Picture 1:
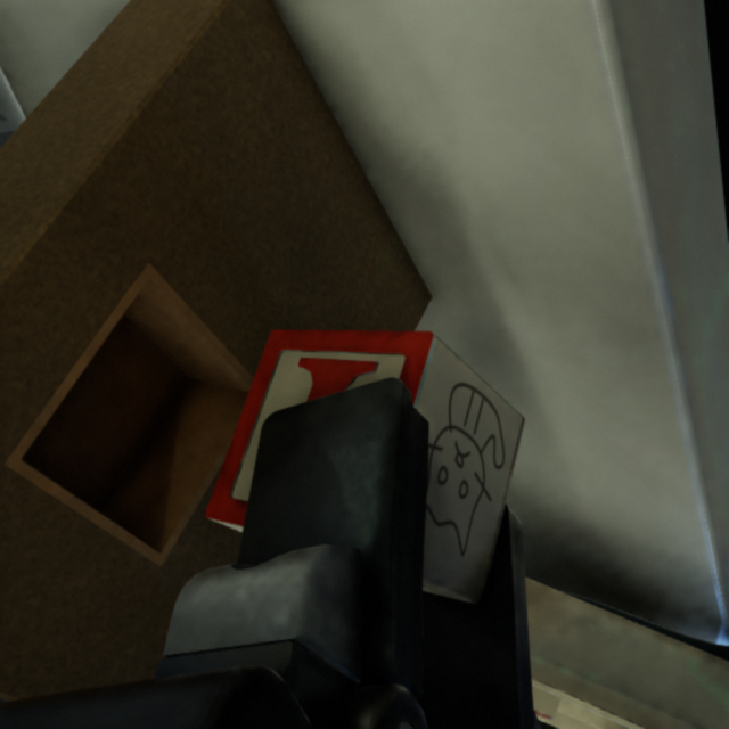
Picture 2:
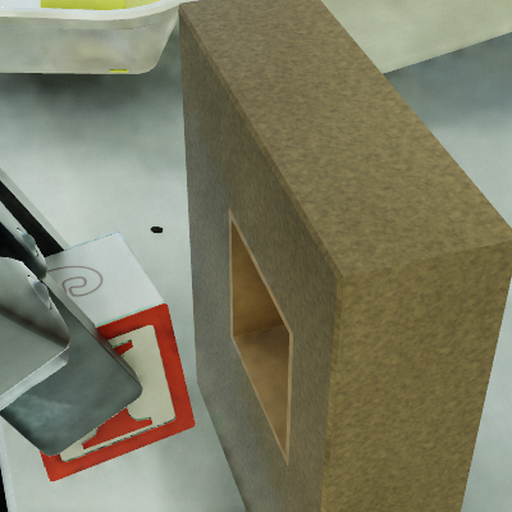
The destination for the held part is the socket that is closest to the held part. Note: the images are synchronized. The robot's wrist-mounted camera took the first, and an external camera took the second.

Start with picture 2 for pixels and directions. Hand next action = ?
Tilt the held part's rear end 8° up in the image, pivoting on its leading end. Roll it 10° clockwise, as seen from its rear end. Move the held part 6.1 mm down in the image and 15.6 mm towards the camera. Then push it straight in.

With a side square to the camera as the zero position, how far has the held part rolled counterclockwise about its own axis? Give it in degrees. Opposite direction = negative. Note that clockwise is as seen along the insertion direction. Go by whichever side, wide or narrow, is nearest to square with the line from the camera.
-36
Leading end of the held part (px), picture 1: x=299, y=454
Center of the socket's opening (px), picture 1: x=155, y=421
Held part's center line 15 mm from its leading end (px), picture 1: x=374, y=464
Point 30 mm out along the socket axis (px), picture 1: x=303, y=467
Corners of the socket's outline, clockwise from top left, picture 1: x=149, y=277, x=256, y=393, x=160, y=553, x=20, y=459
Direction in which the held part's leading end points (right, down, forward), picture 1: [-0.79, -0.03, 0.61]
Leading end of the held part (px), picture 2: x=157, y=325
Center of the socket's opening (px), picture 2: x=258, y=335
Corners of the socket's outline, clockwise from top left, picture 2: x=231, y=218, x=289, y=334, x=285, y=455, x=233, y=337
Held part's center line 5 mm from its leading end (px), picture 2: x=133, y=334
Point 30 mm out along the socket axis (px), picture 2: x=97, y=372
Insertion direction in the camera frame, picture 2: [0.97, -0.20, 0.17]
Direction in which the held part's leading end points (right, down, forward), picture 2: [0.93, -0.32, 0.19]
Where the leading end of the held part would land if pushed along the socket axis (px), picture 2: x=233, y=308
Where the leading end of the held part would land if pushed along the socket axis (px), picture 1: x=230, y=433
